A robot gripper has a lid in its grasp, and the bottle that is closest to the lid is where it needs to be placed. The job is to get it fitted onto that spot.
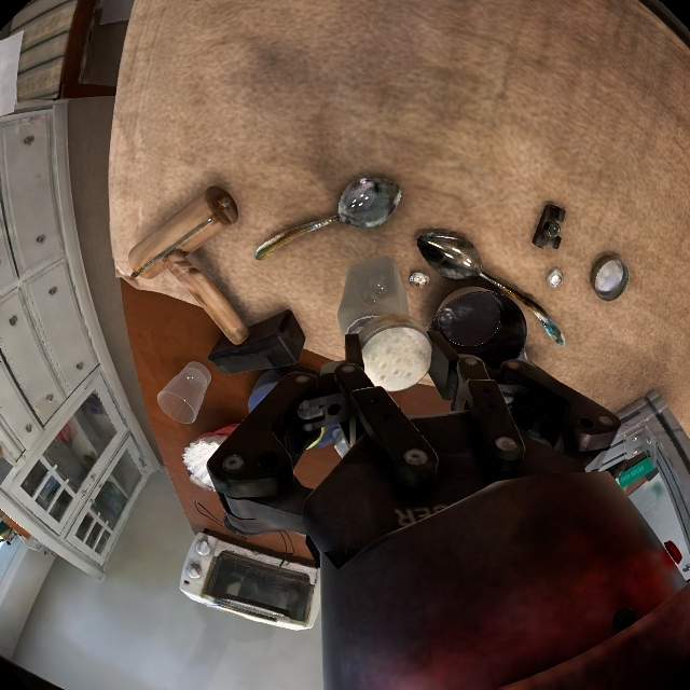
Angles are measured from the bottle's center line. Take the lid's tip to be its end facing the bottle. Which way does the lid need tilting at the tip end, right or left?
Right
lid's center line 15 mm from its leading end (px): (396, 360)
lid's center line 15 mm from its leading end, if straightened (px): (390, 362)
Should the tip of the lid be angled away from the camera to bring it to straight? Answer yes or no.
no
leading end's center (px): (390, 345)
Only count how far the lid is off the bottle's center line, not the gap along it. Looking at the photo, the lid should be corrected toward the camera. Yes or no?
No
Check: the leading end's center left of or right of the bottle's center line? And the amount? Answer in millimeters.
right, 10.2 mm
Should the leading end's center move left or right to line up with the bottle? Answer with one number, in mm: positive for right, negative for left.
-10.2
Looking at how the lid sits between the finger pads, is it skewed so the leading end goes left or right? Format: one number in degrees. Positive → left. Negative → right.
0
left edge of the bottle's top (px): (344, 348)
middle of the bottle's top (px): (373, 349)
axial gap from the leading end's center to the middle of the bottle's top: 14.6 mm
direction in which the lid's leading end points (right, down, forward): [-0.06, -0.50, 0.86]
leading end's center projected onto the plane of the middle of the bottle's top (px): (390, 331)
